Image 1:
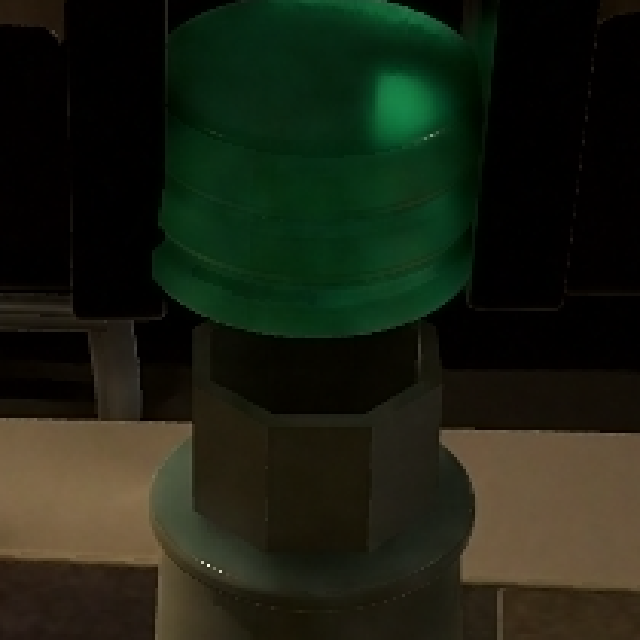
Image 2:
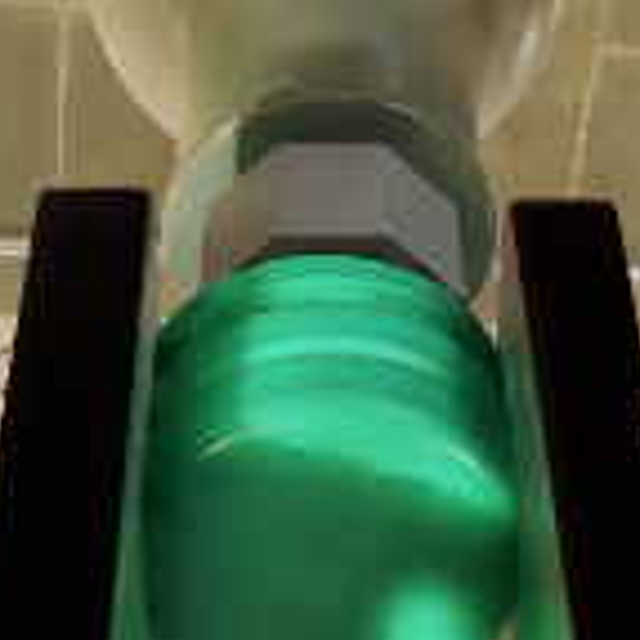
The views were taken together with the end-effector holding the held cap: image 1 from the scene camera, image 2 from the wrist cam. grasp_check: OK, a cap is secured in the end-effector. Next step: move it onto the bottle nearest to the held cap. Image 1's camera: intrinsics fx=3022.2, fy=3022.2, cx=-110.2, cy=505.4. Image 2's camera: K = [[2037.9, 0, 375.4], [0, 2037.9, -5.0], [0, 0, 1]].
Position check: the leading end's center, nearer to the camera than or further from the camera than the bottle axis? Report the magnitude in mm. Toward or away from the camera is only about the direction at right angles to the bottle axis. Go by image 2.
nearer, 1.6 mm
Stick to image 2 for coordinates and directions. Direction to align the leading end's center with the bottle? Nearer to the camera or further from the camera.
further
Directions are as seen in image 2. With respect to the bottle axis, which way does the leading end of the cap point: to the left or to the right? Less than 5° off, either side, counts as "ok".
ok
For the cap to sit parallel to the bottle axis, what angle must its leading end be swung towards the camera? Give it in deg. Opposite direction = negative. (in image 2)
-1
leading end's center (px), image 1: (307, 247)
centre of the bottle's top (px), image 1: (315, 356)
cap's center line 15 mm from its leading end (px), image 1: (316, 72)
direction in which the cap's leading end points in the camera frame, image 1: [0.04, 0.80, 0.60]
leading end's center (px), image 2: (320, 408)
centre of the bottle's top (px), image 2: (330, 347)
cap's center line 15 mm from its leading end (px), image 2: (326, 569)
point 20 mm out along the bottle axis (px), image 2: (332, 543)
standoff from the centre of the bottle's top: 8.8 mm
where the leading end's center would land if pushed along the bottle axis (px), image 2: (320, 328)
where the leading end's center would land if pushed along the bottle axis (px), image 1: (305, 344)
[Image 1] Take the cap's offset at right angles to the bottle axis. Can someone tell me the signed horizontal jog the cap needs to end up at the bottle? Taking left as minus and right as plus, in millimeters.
+0.8 mm
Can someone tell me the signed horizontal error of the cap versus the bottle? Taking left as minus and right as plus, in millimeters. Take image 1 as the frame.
-0.8 mm
